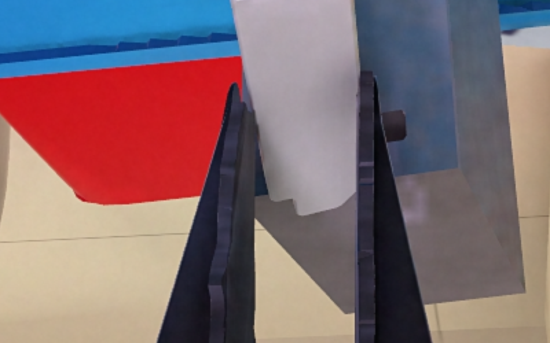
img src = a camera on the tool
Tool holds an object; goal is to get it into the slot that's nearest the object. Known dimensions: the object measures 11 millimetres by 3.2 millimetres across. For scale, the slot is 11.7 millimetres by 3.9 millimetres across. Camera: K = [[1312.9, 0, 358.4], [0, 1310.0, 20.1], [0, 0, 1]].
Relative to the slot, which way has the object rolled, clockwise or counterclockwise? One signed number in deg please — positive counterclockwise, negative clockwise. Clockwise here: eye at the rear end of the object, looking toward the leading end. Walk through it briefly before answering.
Across its leading end, its midline runs from [294, 207] to [349, 193]
Matched to the slot, that would run from [293, 201] to [350, 199]
So it's rolled about 14° counterclockwise
So: 14

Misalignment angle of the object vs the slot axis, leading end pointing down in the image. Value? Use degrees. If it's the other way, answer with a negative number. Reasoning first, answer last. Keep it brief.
Leading end at [322, 200]
30 mm back along its center line: [297, 28]
If it were straight, that would be at [226, 79]
The difference has a component of 47.4 px up in the image
At about 9.4 px/mm, that's 47.4 / 9.4 = 5.0 mm
Its rear end leans asin(5.0 / 30) = 10° that way, so its leading end points down in the image
So: 10

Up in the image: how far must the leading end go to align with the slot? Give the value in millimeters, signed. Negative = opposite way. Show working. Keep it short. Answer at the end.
Leading end at [322, 200], slot at [357, 131]
Gap along the axis ≈ 3.9 mm
Pushed straight in, it lands at [332, 213]
Its miss has a component of 78.9 px down in the image
Scale that way ≈ 7.97 px/mm
Offset = 78.9 / 7.97 = 9.9 mm
So: 9.9

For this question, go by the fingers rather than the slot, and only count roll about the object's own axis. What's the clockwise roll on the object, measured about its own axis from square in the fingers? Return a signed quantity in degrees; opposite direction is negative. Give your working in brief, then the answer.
Across its leading end, its midline runs from [294, 207] to [349, 193]
Square in the fingers, that would run from [293, 201] to [350, 199]
So it's rolled about 15° counterclockwise
So: -15

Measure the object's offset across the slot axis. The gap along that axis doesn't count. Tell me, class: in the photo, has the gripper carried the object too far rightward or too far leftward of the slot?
It has carried it too far leftward.

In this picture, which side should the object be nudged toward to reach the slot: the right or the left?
It should be nudged toward the right.
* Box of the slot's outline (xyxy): [309, 109, 406, 153]
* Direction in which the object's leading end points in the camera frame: [0.05, 0.64, 0.76]
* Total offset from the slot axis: 10.3 mm
